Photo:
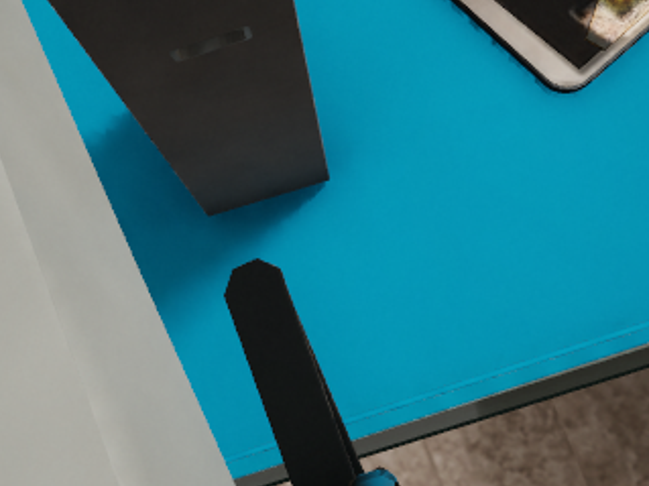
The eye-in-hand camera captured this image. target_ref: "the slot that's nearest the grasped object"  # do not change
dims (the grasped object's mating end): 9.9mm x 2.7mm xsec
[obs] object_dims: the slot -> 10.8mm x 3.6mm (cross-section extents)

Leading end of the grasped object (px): (246, 261)
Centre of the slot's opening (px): (210, 44)
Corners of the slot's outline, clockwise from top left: (175, 50), (242, 28), (246, 38), (180, 60)
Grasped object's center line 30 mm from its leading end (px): (323, 460)
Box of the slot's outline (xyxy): [175, 28, 246, 60]
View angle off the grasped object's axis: 82°
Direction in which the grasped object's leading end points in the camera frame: [-0.35, -0.93, 0.15]
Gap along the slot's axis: 35 mm
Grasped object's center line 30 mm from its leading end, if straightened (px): (302, 468)
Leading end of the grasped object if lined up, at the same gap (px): (269, 255)
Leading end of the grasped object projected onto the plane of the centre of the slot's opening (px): (189, 51)
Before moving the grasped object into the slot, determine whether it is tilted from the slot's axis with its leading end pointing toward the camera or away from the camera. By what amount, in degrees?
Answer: Toward, 6°
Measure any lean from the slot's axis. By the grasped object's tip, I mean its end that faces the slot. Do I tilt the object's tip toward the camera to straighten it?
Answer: No.
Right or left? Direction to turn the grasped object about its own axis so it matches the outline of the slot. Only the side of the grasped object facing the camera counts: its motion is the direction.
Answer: Right
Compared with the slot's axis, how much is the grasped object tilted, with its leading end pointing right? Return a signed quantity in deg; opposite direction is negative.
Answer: -6
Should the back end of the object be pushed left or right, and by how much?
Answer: Left, 6°
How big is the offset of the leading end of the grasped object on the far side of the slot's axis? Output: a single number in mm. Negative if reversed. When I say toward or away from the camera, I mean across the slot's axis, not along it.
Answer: 0
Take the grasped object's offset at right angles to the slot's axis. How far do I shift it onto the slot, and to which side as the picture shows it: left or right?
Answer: 3 mm to the right
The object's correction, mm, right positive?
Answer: 3 mm
